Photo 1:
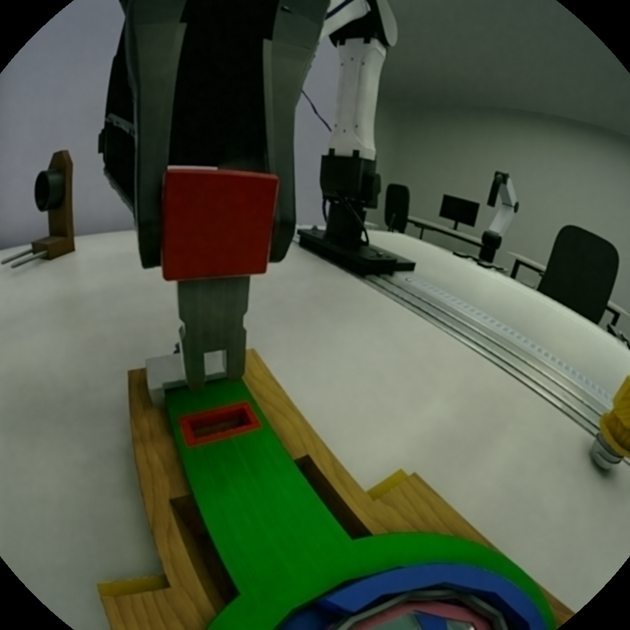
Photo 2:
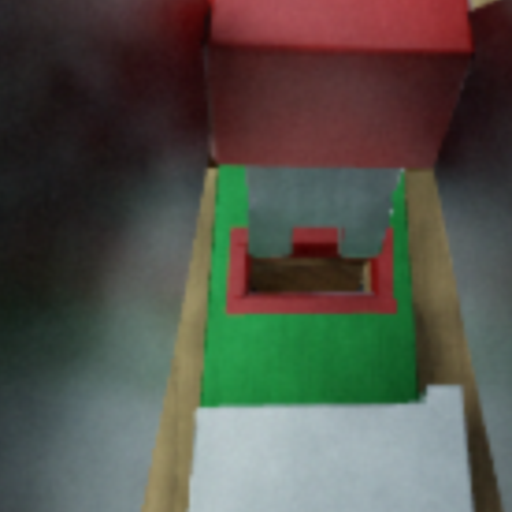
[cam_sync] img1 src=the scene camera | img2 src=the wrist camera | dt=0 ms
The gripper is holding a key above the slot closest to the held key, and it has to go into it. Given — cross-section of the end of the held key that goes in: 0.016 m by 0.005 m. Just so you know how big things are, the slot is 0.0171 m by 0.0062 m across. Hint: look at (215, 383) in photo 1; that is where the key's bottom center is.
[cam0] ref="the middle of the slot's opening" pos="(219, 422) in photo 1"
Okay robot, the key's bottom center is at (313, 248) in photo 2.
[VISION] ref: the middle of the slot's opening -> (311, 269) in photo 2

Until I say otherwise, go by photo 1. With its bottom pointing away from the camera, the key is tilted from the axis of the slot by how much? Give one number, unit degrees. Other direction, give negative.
+0.4

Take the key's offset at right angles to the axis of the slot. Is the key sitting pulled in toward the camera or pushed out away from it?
Pushed out away from the camera, 2 mm.

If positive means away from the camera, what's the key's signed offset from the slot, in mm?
+2 mm

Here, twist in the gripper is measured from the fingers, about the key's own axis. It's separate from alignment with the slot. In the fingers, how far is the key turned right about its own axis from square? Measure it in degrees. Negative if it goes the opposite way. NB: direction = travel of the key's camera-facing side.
+1.4

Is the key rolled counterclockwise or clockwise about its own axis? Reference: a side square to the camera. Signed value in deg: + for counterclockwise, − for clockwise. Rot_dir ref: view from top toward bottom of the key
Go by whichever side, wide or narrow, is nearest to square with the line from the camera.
+12.9
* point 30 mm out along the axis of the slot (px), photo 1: (212, 336)
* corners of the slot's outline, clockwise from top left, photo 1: (188, 421), (242, 408), (250, 423), (193, 438)
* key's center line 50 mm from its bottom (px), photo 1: (219, 181)
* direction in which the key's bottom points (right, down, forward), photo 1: [-0.17, 0.88, 0.44]
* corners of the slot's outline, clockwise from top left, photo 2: (249, 246), (373, 245), (375, 292), (246, 293)
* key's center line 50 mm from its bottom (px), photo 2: (340, 14)
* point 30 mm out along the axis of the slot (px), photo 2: (325, 173)
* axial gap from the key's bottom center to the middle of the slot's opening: 14 mm
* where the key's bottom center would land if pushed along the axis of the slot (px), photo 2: (308, 286)
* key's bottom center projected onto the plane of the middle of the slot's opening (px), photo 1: (218, 416)
